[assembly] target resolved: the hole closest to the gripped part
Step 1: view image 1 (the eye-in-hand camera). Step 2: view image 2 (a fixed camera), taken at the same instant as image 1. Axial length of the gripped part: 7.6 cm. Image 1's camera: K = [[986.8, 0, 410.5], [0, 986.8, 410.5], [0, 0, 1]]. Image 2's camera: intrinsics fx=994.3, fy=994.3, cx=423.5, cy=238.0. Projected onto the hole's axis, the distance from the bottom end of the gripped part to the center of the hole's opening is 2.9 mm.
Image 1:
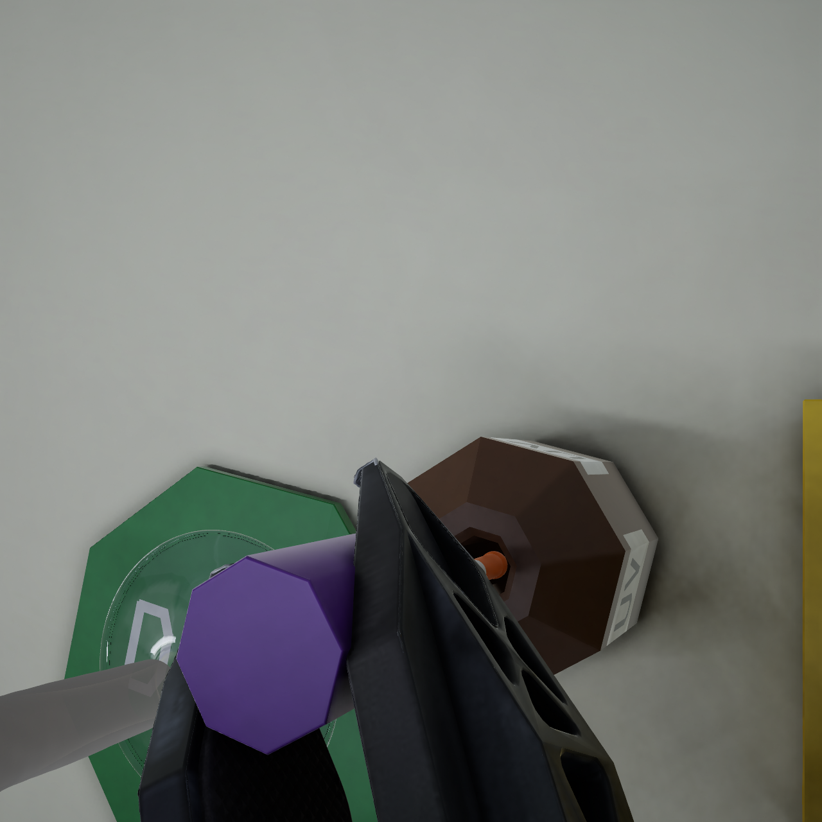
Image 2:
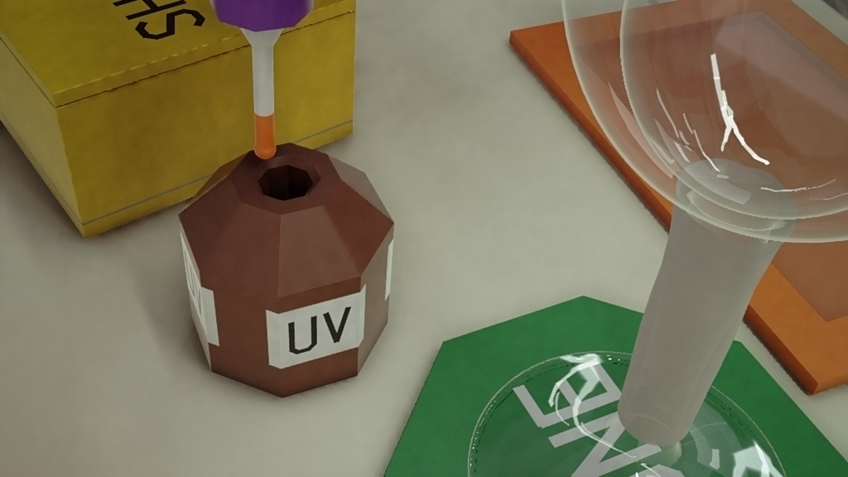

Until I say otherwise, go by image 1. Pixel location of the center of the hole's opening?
(475, 570)
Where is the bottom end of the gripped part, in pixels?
(498, 563)
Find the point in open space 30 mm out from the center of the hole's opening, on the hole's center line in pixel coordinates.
(405, 590)
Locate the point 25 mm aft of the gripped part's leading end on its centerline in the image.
(444, 583)
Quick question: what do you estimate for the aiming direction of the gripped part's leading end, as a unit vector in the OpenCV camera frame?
[0.39, 0.02, 0.92]
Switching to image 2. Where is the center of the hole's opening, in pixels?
(285, 177)
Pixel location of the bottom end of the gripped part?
(265, 156)
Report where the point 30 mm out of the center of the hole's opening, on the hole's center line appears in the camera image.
(281, 58)
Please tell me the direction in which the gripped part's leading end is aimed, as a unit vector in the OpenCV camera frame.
[-0.09, 0.73, 0.67]
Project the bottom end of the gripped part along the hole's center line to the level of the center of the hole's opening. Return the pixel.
(265, 167)
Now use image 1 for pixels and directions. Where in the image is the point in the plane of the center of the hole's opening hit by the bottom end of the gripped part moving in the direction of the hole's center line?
(503, 561)
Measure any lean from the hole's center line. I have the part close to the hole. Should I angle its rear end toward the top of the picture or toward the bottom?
Top
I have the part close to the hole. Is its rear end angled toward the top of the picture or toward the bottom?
Bottom
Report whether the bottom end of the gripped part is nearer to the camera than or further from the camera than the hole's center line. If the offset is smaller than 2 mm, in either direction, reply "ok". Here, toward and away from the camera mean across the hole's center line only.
Nearer
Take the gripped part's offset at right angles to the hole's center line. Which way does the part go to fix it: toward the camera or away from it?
Away from the camera, 5.4 mm.
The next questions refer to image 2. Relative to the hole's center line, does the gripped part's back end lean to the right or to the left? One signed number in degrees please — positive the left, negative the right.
-1
